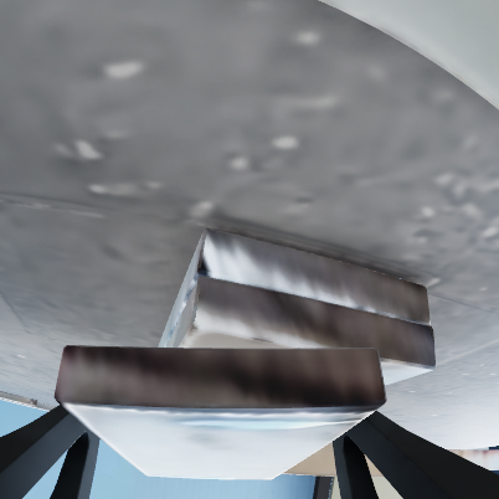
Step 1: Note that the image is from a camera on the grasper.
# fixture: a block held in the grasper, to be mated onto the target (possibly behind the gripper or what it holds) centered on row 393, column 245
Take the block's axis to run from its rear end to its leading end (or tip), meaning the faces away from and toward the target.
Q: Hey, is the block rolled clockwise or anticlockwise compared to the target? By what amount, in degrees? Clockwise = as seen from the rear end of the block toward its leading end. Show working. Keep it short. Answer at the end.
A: Across its leading end, its midline runs from [121, 421] to [303, 426]
Matched to the target, that would run from [119, 416] to [297, 430]
So it's rolled about 12° anticlockwise
Answer: anticlockwise, 12°
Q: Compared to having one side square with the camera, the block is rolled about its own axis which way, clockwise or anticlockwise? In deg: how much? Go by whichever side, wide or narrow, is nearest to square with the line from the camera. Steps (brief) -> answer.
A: Across its leading end, its midline runs from [121, 421] to [303, 426]
Square to the camera, that would run from [122, 422] to [303, 426]
So it's rolled about 1° clockwise
Answer: clockwise, 1°
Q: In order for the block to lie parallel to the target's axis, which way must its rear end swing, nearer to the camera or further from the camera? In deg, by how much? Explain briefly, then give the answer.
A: If it were straight, the block would be seen about 86° from end-on
It's seen about 76° from end-on
Its rear end leans 86 - 76 = 10° nearer to the camera, so its leading end points further from the camera
Answer: further, 10°
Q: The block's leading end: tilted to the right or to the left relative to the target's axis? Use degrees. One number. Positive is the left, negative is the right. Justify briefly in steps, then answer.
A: Leading end at [212, 426]
10 mm back along its center line: [212, 449]
If it were straight, that would be at [209, 449]
The difference has a component of 2.6 px to the right
At about 2.44 px/mm, that's 2.6 / 2.44 = 1.1 mm
Its rear end leans asin(1.1 / 10) = 6° that way, so its leading end points to the left
Answer: 6
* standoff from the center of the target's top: 17.2 mm
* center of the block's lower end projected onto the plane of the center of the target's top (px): [218, 386]
